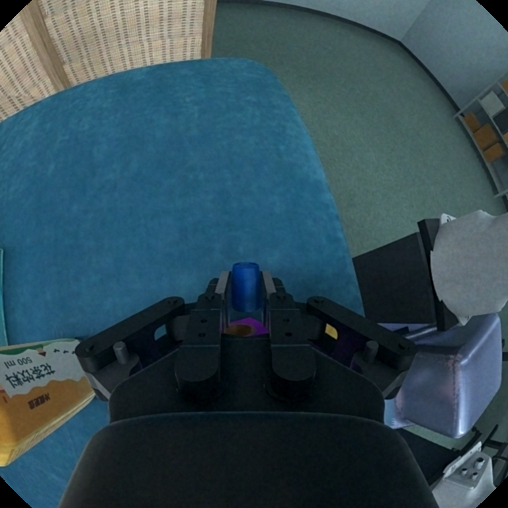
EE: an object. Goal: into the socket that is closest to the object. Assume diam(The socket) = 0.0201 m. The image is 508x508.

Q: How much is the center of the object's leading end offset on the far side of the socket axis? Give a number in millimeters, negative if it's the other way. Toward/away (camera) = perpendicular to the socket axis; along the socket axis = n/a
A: -3.1
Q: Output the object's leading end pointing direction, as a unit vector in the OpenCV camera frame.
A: [0.00, 0.98, 0.20]
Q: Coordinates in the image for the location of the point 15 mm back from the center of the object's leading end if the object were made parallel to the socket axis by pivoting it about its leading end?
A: (245, 285)
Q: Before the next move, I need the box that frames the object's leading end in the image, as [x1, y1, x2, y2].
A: [231, 301, 260, 312]
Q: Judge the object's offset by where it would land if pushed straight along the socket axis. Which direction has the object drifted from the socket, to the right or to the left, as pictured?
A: It has drifted to the right.
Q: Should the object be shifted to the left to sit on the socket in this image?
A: Yes
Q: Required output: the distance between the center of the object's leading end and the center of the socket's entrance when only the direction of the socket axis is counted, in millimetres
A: 18.8
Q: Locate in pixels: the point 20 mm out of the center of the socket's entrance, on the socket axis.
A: (237, 303)
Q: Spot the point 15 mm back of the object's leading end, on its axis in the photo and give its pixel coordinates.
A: (245, 285)
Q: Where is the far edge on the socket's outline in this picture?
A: (238, 324)
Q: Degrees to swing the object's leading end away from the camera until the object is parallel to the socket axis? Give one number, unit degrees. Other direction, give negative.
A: -5
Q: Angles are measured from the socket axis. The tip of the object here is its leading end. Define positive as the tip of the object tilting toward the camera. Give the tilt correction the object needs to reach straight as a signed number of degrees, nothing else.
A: 5
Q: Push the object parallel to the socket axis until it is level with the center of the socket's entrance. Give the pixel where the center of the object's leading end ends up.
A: (246, 331)
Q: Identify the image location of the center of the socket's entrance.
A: (238, 330)
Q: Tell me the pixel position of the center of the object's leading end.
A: (246, 306)
